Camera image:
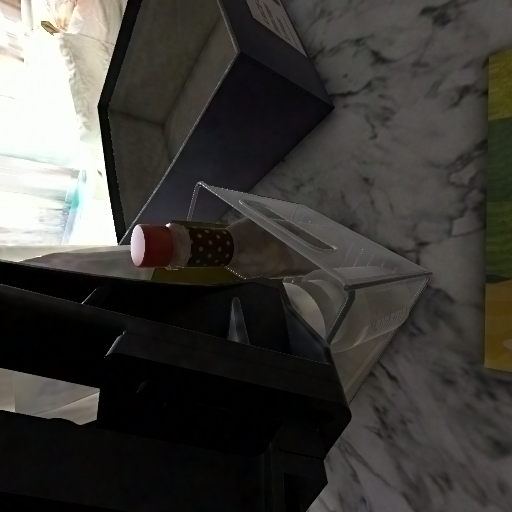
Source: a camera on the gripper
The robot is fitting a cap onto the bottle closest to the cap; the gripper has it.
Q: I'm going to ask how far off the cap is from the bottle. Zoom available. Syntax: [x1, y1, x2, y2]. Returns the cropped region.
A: [210, 250, 360, 400]
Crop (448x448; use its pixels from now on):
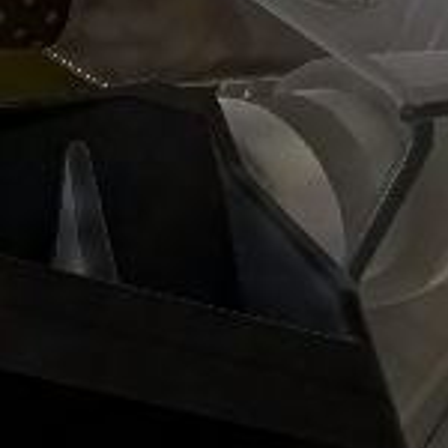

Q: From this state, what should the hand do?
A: Swing the cap's back end 4° up in the image, pivoting on its leading end. Move the cap 2.9 mm up in the image. Then push it straight on.

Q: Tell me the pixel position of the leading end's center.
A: x=237, y=221

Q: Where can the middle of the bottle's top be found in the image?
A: x=288, y=192

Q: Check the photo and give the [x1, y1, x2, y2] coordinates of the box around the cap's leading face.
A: [148, 98, 348, 349]

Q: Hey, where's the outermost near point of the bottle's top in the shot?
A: x=372, y=171

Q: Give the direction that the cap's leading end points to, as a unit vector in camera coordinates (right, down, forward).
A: [0.71, -0.06, 0.70]

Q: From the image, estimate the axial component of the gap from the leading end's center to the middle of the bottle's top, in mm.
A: 17.1 mm

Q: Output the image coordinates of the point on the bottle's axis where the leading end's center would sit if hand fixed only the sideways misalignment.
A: x=231, y=206

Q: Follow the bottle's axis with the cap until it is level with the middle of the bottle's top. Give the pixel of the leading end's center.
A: x=293, y=207
